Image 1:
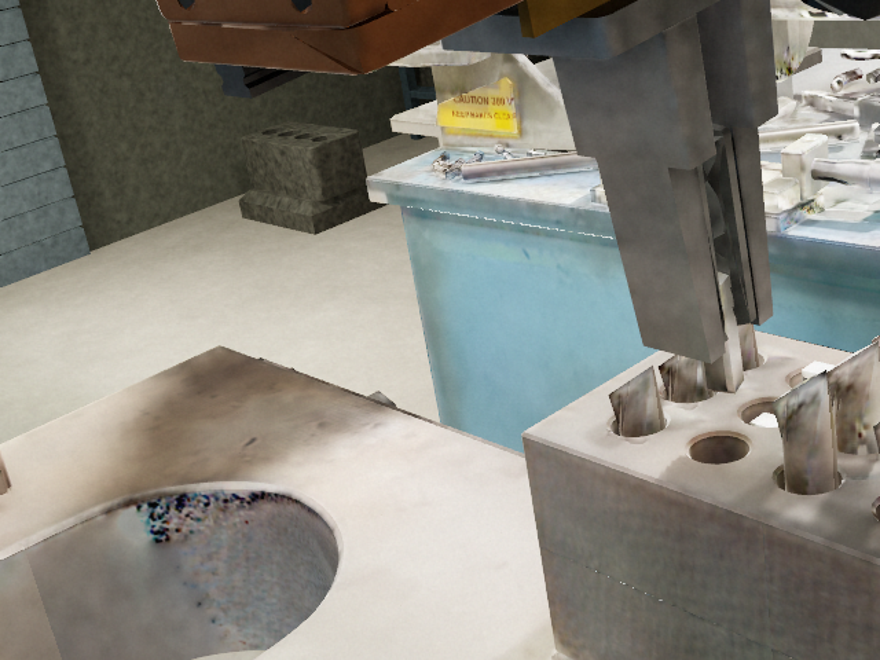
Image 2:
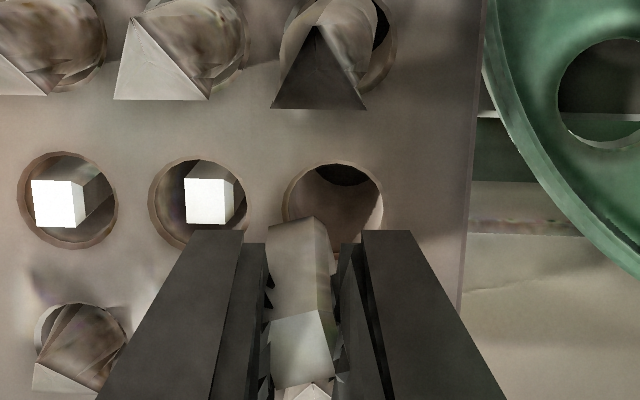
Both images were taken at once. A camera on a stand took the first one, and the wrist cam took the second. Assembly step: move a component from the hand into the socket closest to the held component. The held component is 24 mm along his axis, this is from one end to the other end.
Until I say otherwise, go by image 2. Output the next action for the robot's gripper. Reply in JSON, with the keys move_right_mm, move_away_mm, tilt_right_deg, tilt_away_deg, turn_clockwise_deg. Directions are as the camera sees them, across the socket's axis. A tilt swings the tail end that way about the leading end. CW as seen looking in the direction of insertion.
{"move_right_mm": 2.8, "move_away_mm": -0.3, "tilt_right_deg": -5, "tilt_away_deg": 3, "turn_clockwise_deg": 0}
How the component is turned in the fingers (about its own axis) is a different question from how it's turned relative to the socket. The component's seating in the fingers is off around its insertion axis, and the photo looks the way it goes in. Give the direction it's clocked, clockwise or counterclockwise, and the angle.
counterclockwise, 15°
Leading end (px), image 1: [723, 386]
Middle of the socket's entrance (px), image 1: [718, 447]
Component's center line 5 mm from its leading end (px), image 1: [720, 364]
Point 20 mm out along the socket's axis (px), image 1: [710, 354]
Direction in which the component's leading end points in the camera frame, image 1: [0.21, 0.86, 0.46]
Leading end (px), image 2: [302, 244]
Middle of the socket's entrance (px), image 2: [335, 210]
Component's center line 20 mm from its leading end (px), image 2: [302, 328]
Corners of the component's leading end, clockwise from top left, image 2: [268, 226], [322, 212], [336, 263], [283, 276]
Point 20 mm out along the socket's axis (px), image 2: [322, 278]
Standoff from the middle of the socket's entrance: 0.0121 m
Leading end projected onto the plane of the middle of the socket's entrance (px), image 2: [312, 207]
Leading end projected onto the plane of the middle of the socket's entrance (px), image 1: [728, 441]
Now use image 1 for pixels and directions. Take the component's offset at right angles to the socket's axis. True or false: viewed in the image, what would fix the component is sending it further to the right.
False
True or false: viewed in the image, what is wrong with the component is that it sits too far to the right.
True
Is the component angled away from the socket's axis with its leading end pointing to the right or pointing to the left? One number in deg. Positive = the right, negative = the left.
2
